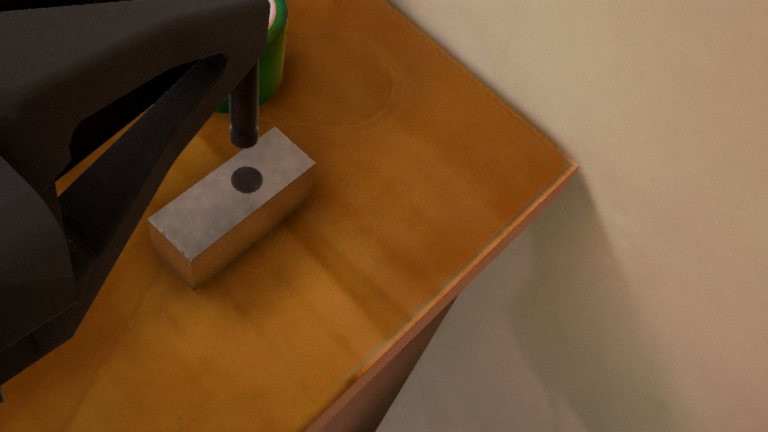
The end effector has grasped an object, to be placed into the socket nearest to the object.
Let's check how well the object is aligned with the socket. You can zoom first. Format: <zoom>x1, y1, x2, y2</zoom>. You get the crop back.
<zoom>160, 70, 310, 220</zoom>
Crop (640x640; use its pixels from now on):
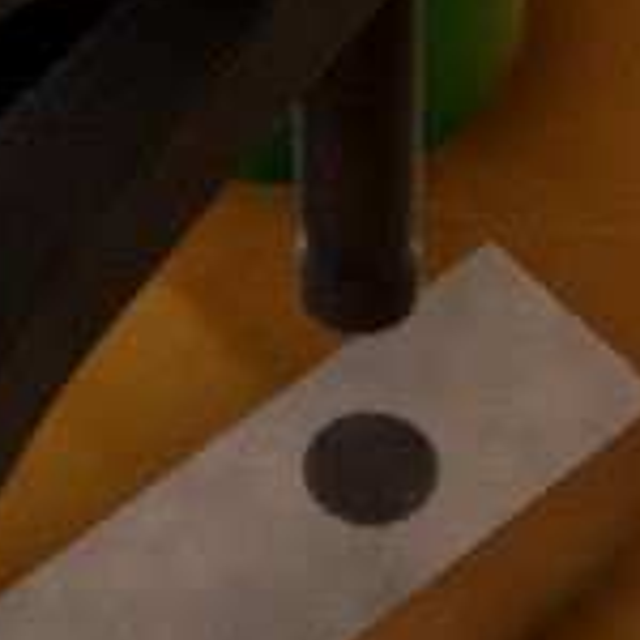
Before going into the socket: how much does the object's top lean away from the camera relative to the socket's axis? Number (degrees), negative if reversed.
6
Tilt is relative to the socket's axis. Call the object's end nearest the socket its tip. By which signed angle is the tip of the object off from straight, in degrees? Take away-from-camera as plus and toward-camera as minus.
-6°
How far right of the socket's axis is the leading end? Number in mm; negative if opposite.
-1.1
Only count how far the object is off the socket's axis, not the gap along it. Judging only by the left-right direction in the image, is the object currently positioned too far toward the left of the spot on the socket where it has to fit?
Yes
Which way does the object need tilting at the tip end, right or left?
Left
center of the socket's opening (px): [371, 468]
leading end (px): [359, 296]
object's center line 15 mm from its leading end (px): [358, 123]
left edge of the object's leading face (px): [297, 294]
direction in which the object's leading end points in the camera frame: [-0.13, 0.58, 0.80]
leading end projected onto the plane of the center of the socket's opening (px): [354, 464]
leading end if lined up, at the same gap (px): [378, 300]
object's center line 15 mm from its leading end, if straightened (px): [364, 144]
